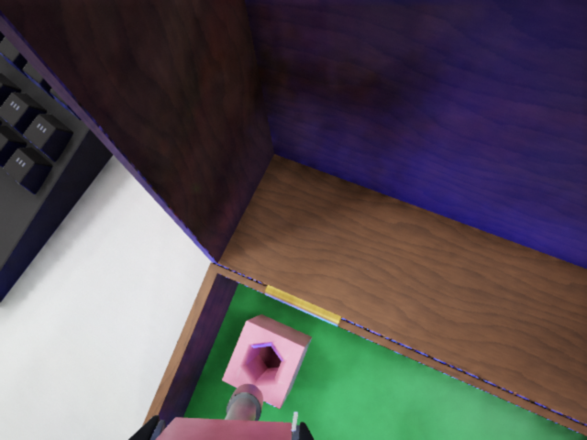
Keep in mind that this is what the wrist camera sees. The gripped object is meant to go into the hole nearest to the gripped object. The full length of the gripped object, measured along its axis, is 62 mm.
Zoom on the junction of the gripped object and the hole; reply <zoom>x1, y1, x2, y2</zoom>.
<zoom>140, 270, 310, 440</zoom>
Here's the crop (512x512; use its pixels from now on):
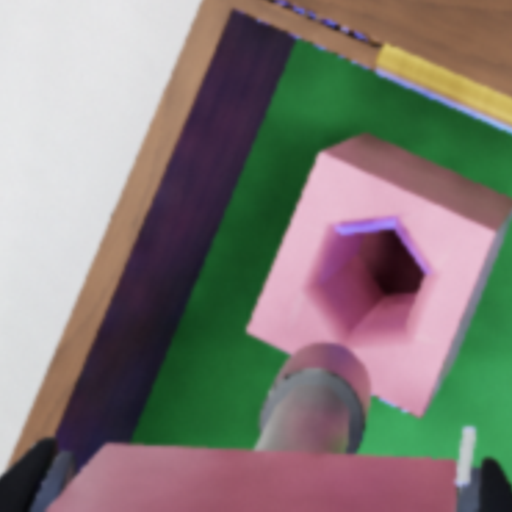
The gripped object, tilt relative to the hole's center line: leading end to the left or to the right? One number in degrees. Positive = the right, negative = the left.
-10
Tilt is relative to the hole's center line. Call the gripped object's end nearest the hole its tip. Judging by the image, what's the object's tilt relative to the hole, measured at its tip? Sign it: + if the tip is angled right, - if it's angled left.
-10°
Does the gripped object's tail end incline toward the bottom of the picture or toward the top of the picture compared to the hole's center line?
Up
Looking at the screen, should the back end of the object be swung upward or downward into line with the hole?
downward
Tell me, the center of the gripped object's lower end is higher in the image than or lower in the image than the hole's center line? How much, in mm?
9.0 mm lower
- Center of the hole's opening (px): (369, 283)
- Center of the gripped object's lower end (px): (323, 392)
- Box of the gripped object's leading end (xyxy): [275, 341, 371, 443]
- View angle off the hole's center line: 18 degrees
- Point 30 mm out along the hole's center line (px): (305, 344)
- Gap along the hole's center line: 16.5 mm
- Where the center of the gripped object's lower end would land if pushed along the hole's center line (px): (356, 353)
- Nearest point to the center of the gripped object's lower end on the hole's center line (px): (337, 313)
